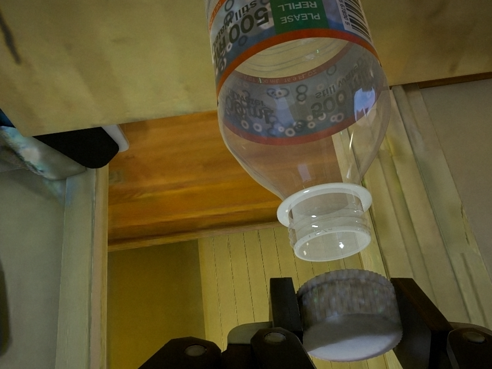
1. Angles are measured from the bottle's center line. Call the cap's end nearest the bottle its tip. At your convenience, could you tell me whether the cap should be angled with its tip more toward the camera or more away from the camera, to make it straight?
Toward
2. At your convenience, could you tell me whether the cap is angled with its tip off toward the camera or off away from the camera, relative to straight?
Away
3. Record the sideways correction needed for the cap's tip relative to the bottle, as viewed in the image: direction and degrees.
Left, 2.5°
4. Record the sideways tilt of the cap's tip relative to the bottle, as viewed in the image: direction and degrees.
Right, 2.5°
